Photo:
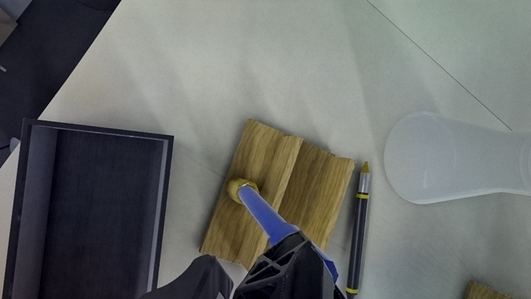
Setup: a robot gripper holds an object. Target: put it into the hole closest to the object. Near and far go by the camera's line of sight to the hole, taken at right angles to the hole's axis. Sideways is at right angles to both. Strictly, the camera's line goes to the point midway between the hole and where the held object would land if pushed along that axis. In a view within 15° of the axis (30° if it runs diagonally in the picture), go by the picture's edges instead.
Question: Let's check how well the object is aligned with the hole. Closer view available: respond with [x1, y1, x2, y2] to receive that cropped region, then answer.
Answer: [190, 130, 290, 230]
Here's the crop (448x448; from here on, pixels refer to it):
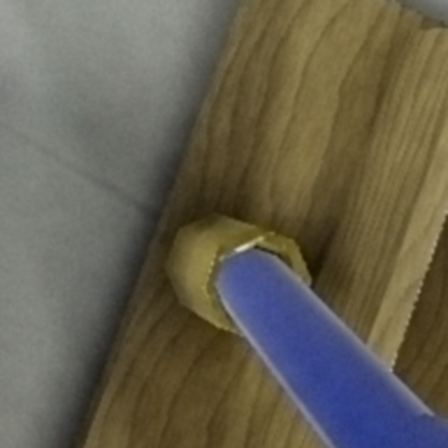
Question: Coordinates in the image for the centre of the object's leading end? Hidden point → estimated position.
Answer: (231, 259)
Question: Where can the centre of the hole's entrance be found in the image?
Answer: (257, 284)
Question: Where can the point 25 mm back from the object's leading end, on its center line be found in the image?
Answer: (265, 298)
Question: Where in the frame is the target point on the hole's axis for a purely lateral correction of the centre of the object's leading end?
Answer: (262, 286)
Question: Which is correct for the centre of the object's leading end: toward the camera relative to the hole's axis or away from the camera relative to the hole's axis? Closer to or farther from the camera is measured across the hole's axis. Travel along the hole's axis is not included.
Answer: toward
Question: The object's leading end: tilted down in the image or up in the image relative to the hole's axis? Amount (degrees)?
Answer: up, 7°
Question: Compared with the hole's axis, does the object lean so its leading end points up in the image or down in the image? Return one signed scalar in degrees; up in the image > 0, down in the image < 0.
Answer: 7
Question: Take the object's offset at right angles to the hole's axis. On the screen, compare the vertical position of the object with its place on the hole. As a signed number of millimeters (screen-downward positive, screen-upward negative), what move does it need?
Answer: +2 mm
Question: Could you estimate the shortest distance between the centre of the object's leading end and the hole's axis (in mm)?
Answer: 7 mm
